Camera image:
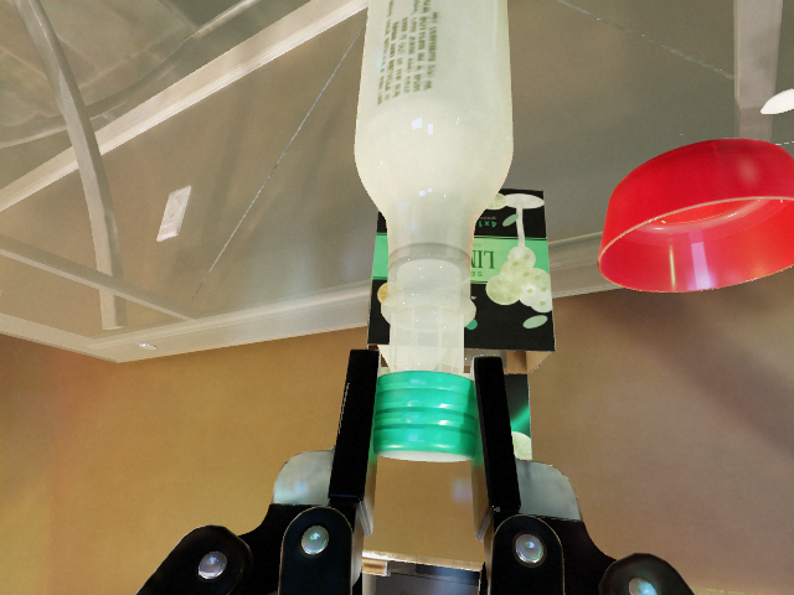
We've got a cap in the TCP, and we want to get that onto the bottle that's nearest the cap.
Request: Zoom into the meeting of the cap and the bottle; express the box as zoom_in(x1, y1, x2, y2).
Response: zoom_in(320, 340, 490, 510)
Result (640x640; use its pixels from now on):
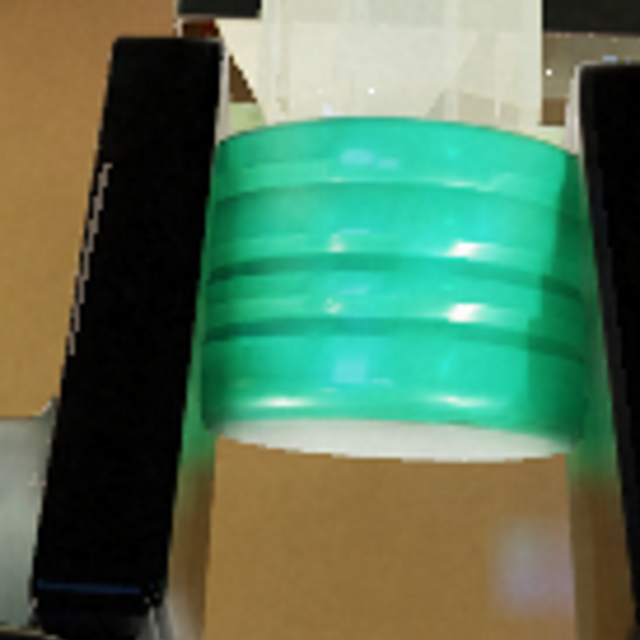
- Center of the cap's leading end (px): (397, 162)
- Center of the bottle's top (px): (399, 116)
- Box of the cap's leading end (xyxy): [202, 110, 594, 205]
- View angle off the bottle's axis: 76 deg
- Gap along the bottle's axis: 3.9 mm
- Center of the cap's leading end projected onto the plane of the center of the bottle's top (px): (399, 105)
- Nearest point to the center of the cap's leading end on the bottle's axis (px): (397, 172)
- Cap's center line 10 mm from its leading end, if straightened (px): (392, 317)
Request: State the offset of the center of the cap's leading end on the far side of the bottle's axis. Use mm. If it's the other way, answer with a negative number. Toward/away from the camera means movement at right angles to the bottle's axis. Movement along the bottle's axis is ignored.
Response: -3.1
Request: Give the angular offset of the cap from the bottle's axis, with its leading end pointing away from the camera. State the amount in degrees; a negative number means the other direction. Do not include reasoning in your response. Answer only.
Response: 1
